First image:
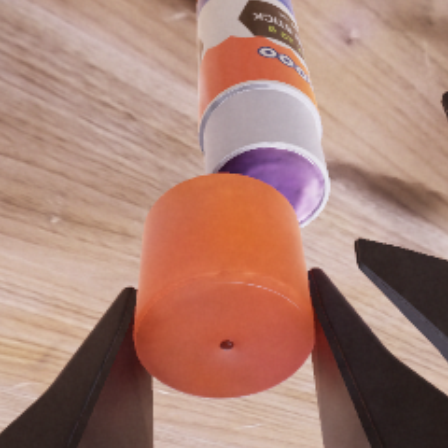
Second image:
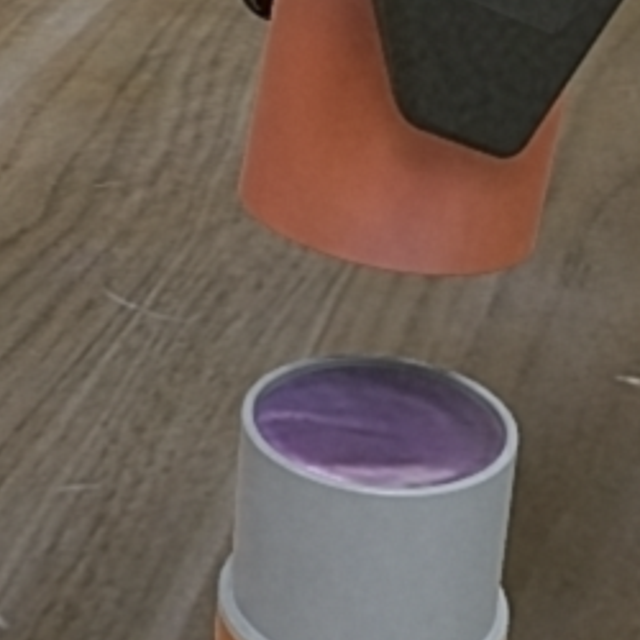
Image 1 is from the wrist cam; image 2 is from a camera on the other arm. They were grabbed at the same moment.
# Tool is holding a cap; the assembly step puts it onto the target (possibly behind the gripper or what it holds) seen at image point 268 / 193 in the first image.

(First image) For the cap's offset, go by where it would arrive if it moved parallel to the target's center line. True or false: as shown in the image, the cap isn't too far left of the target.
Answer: False

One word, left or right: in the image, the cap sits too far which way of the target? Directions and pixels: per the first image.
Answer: left

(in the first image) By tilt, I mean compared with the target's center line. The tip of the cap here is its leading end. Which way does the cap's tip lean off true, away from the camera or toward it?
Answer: Away

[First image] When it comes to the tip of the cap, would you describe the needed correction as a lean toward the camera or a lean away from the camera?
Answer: Toward

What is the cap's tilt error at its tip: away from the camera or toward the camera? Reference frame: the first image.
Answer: The tip is off by 6° away from the camera.

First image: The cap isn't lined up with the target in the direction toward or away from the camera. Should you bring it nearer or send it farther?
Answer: Farther

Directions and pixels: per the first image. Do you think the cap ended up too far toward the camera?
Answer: Yes
